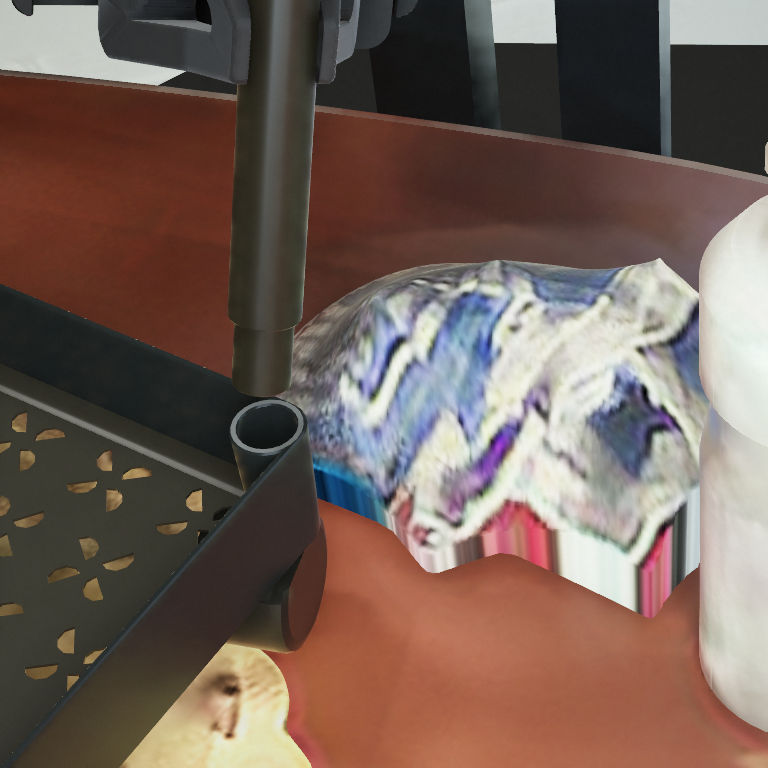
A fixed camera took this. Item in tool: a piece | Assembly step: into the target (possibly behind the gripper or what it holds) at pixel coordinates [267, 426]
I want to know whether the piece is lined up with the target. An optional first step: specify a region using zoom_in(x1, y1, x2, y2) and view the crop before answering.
zoom_in(80, 200, 420, 540)
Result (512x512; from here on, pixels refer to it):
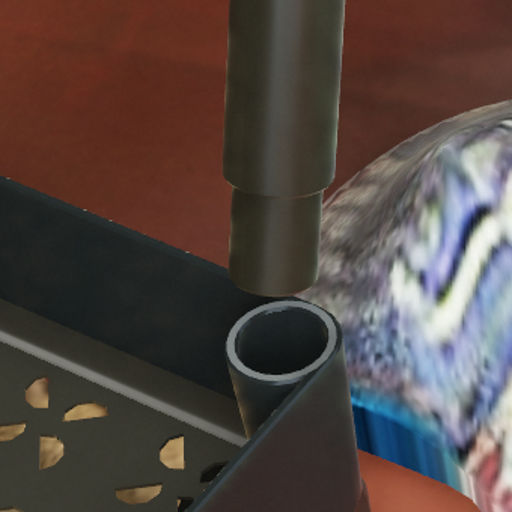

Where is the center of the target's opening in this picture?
(281, 340)

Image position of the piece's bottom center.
(272, 278)

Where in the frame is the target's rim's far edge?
(275, 309)

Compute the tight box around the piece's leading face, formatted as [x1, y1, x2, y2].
[228, 258, 317, 298]

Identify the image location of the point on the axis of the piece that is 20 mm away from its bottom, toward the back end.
(279, 157)

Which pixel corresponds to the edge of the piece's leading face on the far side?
(265, 258)

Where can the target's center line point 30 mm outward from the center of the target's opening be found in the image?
(253, 199)

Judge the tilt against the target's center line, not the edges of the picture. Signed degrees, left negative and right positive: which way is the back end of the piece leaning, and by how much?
+13°

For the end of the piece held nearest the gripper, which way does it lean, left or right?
right

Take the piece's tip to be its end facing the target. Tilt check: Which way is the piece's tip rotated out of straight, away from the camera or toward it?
The tip is rotated 17° toward the camera.

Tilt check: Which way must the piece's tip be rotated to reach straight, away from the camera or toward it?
The tip must be rotated 17° away from the camera.
